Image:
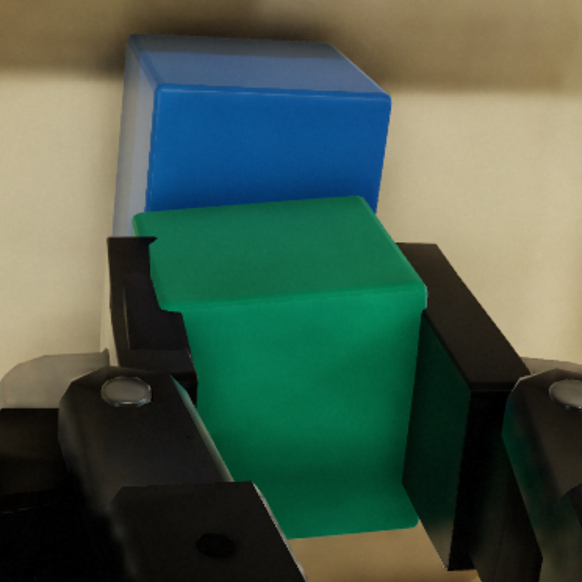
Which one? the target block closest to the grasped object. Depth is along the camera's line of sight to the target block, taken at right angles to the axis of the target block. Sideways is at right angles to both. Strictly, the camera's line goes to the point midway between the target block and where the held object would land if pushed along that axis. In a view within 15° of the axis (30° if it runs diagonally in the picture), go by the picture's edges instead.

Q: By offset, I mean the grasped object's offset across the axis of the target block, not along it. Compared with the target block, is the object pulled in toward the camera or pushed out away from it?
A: Pulled in
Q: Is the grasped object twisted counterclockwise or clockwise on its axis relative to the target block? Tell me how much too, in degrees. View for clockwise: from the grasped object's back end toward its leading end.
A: Counterclockwise, 7°
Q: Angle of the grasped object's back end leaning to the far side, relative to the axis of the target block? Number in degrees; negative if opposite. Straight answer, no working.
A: 1
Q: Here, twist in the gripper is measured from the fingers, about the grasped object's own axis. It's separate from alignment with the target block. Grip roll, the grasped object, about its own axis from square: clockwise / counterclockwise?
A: Counterclockwise
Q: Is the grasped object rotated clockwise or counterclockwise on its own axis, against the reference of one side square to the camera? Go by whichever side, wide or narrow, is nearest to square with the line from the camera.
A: Clockwise
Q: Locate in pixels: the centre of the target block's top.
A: (251, 318)
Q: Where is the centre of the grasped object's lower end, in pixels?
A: (250, 314)
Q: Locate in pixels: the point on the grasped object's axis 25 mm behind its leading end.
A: (289, 409)
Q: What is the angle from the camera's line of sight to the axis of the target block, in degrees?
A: 27°
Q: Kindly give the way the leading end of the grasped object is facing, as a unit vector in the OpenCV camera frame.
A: [-0.08, -0.35, 0.93]
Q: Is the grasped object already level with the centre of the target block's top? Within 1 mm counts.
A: Yes
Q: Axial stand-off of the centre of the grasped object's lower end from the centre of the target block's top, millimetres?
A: 0.7 mm
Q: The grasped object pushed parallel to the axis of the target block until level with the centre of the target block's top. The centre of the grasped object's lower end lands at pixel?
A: (249, 311)
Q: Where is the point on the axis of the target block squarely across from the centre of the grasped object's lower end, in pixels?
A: (252, 321)
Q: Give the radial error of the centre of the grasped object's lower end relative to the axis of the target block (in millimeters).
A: 1.0 mm
